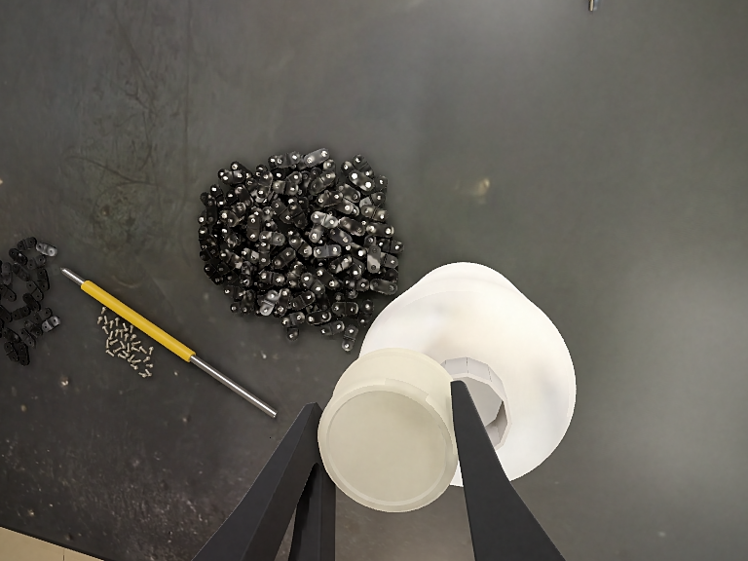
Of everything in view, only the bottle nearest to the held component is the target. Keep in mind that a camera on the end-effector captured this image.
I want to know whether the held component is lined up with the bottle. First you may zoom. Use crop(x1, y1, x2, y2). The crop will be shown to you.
crop(200, 190, 550, 540)
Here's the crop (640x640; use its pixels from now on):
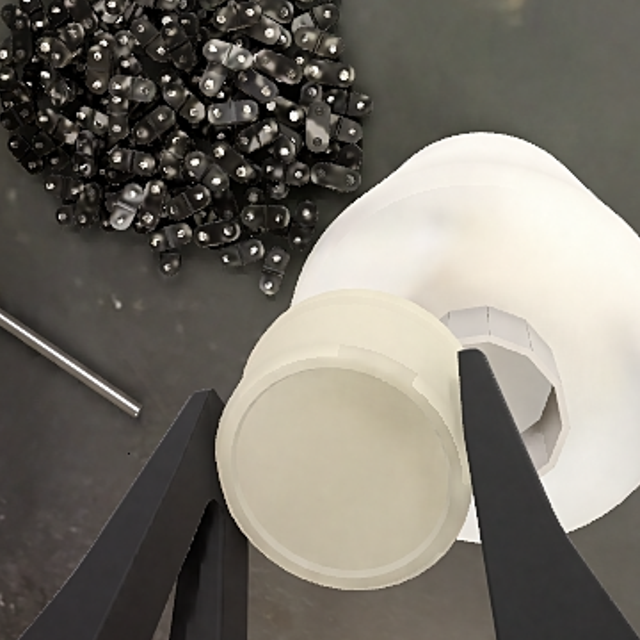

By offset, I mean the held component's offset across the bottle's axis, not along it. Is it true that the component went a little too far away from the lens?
No

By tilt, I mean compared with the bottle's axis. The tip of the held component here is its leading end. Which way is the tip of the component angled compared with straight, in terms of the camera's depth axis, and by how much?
Toward the camera, 2°

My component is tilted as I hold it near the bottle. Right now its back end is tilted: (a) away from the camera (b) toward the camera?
a

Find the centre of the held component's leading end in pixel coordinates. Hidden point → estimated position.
(362, 399)

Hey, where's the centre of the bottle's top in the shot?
(483, 415)

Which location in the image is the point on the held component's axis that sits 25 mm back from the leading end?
(338, 473)

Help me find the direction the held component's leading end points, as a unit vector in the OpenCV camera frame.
[0.19, -0.12, 0.98]

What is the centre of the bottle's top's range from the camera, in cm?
16.0 cm

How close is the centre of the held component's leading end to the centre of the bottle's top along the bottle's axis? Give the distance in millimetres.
20.9 mm

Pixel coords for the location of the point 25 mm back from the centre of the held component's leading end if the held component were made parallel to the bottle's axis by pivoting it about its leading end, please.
(336, 467)

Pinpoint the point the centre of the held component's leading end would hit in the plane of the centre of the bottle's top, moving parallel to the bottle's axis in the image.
(377, 359)
